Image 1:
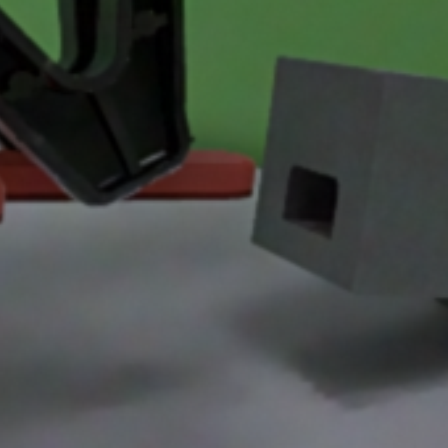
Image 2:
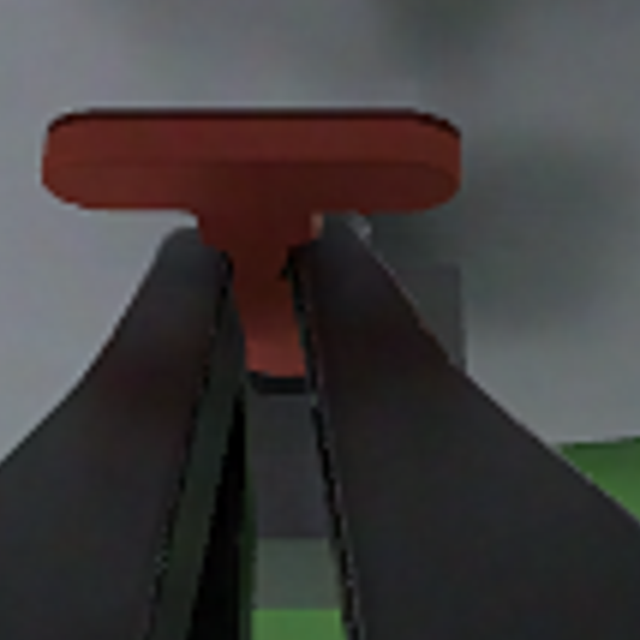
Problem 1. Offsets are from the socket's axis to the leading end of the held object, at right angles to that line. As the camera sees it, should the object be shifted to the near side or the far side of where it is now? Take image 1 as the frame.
the far side
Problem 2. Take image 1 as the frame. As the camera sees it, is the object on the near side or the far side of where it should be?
the near side
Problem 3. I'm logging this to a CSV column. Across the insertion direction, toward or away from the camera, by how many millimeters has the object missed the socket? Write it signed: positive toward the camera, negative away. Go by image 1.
2.6
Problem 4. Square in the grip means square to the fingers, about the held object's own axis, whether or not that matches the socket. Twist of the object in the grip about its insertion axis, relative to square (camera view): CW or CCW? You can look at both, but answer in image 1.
CW
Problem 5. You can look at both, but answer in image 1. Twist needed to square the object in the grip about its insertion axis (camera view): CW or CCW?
CCW
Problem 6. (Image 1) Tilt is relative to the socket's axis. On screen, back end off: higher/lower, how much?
Lower, 5°
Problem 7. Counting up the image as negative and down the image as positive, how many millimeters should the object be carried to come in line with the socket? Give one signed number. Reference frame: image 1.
+2.7 mm
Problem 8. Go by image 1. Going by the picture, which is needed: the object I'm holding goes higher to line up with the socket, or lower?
lower
